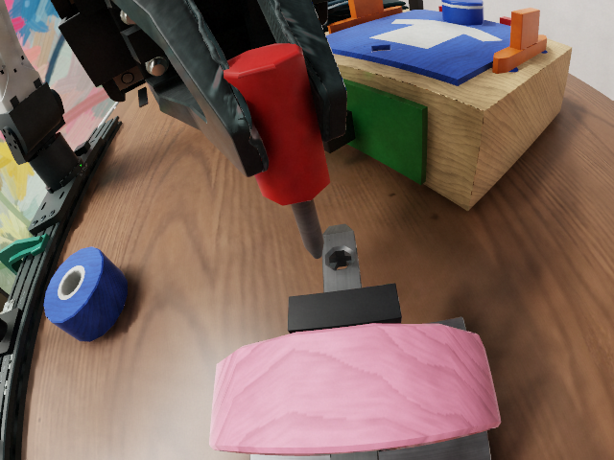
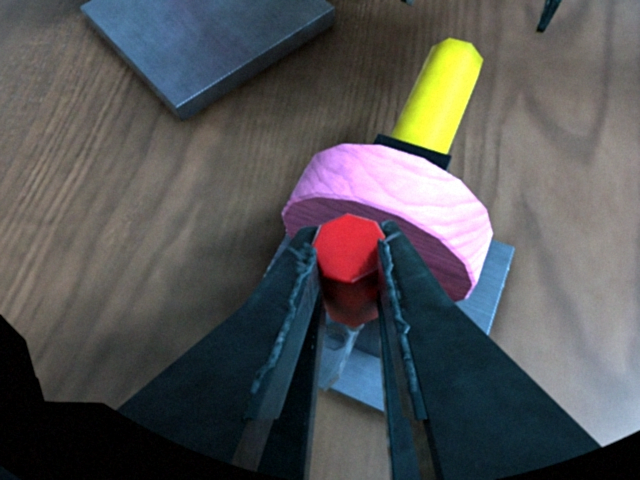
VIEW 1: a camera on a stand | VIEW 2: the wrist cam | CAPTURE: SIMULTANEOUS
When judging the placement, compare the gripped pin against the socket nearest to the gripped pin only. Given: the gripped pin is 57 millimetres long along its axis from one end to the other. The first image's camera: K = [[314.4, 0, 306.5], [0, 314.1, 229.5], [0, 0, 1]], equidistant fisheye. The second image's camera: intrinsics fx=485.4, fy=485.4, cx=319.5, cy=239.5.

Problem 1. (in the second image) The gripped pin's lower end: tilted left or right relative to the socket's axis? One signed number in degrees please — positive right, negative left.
1
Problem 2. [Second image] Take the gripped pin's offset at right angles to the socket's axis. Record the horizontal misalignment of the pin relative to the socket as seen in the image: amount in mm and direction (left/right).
6.4 mm right
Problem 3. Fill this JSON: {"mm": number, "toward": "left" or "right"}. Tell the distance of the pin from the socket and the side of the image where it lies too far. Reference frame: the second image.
{"mm": 6.4, "toward": "right"}
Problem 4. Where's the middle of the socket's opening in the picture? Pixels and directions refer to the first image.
[339, 257]
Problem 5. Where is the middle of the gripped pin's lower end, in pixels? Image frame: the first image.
[317, 255]
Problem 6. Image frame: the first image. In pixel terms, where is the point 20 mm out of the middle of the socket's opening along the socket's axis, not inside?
[329, 212]
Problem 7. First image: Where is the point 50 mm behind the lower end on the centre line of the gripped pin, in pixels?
[269, 90]
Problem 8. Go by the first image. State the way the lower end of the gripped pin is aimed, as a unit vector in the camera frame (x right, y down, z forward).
[0.20, 0.66, 0.73]
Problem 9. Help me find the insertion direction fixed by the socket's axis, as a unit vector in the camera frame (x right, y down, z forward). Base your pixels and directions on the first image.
[0.22, 0.65, 0.73]
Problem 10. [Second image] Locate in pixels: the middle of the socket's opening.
[334, 335]
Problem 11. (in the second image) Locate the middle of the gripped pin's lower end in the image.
[354, 328]
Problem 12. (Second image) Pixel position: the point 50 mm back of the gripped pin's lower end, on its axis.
[350, 260]
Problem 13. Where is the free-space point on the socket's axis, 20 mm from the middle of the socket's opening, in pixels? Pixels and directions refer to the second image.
[331, 315]
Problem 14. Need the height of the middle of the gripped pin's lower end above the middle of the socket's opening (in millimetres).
6.5 mm
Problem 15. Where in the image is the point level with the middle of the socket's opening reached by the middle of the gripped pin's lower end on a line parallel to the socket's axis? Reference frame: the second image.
[354, 334]
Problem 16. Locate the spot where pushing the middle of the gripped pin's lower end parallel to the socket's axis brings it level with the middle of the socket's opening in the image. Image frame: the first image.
[321, 268]
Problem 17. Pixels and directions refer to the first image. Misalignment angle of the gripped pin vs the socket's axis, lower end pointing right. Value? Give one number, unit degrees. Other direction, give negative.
-1
